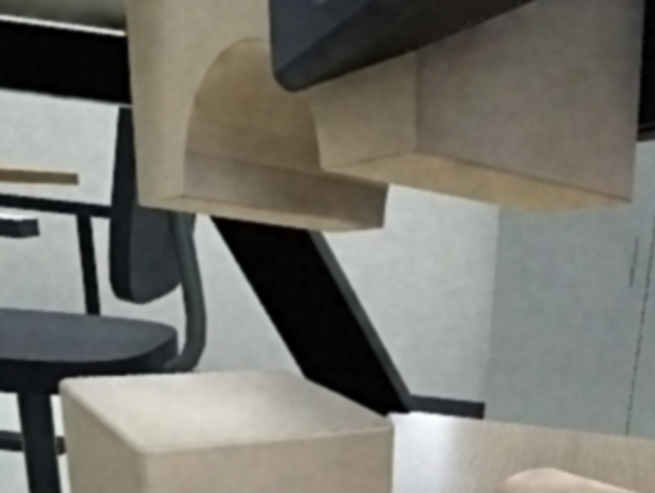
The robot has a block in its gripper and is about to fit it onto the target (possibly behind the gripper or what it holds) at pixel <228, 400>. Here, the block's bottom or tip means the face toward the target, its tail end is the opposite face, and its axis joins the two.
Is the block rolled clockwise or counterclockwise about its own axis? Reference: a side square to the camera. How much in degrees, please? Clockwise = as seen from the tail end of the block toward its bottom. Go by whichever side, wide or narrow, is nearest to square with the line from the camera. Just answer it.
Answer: 32° counterclockwise
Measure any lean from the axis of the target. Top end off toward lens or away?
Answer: away
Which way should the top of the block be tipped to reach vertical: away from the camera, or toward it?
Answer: toward
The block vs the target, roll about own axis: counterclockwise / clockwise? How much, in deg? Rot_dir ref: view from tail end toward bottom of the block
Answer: 3° counterclockwise
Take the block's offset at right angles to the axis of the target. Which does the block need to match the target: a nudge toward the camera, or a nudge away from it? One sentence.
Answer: It needs a nudge toward the camera.
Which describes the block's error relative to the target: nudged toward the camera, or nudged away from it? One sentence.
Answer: It's nudged away from the camera.
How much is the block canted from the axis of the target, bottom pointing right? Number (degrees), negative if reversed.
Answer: 1
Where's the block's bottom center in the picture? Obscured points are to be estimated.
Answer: (361, 205)
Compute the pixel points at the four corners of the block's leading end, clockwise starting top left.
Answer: (137, 205), (413, 152), (634, 204), (333, 233)
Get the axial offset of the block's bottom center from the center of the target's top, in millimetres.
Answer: 22.3
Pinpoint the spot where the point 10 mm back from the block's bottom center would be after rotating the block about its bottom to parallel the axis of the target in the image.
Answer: (363, 113)
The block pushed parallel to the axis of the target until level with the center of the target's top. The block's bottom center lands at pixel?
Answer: (358, 387)
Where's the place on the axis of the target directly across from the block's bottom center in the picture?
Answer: (220, 191)
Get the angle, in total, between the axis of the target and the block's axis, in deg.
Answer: 9
